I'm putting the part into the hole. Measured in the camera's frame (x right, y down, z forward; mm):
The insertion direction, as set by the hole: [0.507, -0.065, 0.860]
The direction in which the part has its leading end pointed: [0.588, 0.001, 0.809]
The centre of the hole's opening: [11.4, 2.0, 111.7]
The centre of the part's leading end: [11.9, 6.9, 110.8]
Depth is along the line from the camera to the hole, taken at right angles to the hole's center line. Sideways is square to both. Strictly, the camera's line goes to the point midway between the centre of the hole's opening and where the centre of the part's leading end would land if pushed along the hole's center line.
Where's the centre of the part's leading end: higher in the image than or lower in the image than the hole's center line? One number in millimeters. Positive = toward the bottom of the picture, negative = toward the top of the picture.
5.0

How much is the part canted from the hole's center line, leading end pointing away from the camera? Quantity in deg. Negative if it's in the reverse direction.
-4.5

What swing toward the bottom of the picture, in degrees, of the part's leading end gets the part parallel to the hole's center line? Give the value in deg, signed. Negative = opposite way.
-4.9
